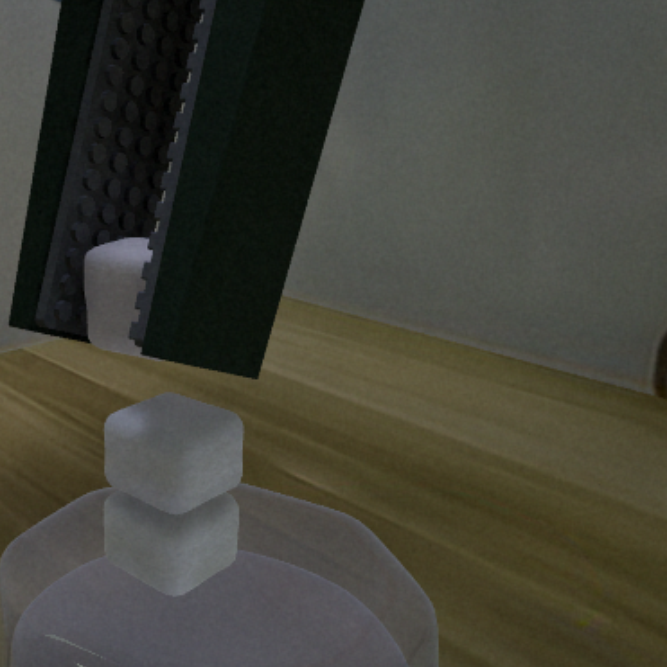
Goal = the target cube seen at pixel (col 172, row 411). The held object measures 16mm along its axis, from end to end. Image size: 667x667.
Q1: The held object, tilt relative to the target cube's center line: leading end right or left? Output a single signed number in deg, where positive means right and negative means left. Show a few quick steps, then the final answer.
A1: Leading end at [148, 347]
10 mm back along its center line: [145, 285]
If it were straight, that would be at [147, 285]
The difference has a component of 1.9 px left
At about 6.7 px/mm, that's 1.9 / 6.7 = 0.3 mm
Its tail end leans asin(0.3 / 10) = 2° that way, so its leading end points right
So: 2

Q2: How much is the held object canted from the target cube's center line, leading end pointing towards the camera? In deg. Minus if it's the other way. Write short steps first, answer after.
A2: If it were straight, the held object would be seen about 71° from end-on
It's seen about 71° from end-on
Its tail end leans 71 - 71 = 0°
So: 0

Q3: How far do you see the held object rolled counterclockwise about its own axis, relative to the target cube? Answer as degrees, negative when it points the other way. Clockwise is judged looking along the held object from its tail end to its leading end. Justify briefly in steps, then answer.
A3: Across its leading end, its midline runs from [109, 340] to [191, 356]
Matched to the target cube, that would run from [113, 338] to [187, 358]
So it's rolled about 7° counterclockwise
So: 7

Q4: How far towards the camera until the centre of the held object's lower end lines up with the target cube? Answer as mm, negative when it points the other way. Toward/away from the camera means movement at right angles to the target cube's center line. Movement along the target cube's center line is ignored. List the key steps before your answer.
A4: Leading end at [148, 347], target cube at [172, 411]
Gap along the axis ≈ 8.3 mm
Pushed straight on, it lands at [149, 398]
Its miss has a component of 13.0 px away from the camera
Scale that way ≈ 2.44 px/mm
Offset = 13.0 / 2.44 = 5.3 mm
So: 5.3
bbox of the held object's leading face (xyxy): [84, 330, 214, 368]
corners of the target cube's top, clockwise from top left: [101, 411], [170, 386], [245, 410], [175, 440]
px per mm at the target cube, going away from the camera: 2.5
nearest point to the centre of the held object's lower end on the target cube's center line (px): [172, 359]
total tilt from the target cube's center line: 2°
